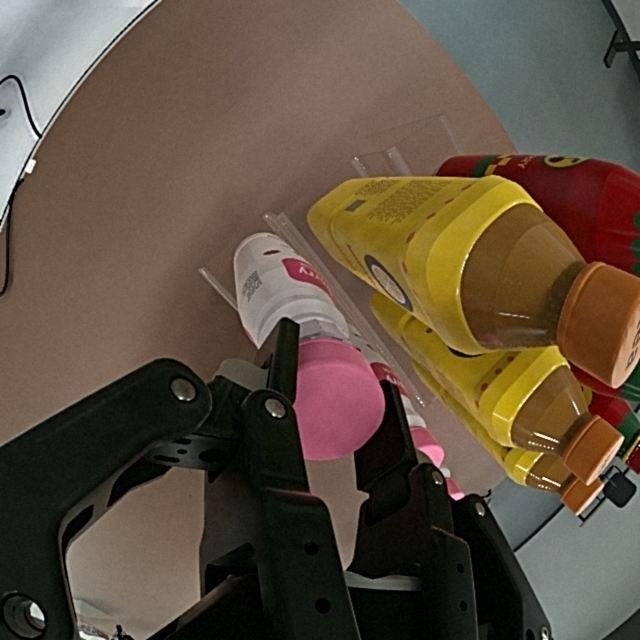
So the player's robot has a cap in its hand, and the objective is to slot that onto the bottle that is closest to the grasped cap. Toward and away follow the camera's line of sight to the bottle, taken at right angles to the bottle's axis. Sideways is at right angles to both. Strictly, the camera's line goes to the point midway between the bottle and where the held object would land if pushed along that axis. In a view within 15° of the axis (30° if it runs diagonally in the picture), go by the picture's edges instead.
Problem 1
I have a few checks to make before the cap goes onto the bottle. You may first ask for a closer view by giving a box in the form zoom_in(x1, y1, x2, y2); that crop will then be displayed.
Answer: zoom_in(200, 280, 400, 480)
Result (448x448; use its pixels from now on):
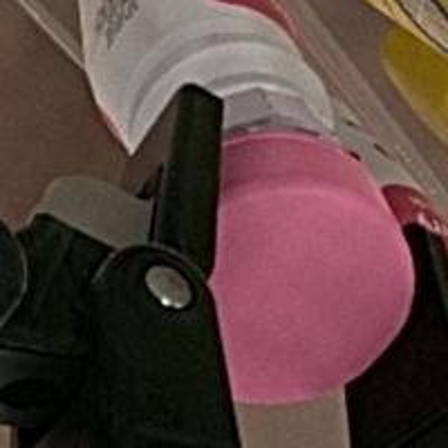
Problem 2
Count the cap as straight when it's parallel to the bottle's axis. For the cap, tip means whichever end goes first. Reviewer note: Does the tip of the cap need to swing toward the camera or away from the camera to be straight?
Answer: The tip needs to swing 8.5° toward the camera.
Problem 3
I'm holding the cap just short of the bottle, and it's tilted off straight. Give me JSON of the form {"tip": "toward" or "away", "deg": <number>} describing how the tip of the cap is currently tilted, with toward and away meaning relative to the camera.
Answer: {"tip": "away", "deg": 8.5}
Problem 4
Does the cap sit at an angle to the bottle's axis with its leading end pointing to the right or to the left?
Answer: Right
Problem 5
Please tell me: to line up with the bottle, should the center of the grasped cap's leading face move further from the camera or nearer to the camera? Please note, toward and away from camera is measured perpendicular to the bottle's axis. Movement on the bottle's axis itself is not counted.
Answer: Further
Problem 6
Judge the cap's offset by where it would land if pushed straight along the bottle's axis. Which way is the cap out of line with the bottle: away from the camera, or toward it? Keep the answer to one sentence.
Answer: It is out of line toward the camera.
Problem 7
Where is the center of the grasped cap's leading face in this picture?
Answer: (266, 239)
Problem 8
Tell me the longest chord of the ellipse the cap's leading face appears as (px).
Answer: 242
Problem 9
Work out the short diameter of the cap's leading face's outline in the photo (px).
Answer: 207
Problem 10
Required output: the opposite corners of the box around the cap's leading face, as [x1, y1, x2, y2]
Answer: [144, 126, 385, 335]
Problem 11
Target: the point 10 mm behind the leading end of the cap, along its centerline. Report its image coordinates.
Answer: (274, 272)
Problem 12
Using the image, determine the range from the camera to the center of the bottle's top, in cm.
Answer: 12.6 cm
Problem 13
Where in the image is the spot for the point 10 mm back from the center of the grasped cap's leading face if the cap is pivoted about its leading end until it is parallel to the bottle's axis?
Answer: (284, 276)
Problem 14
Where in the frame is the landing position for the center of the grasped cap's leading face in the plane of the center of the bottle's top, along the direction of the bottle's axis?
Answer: (249, 203)
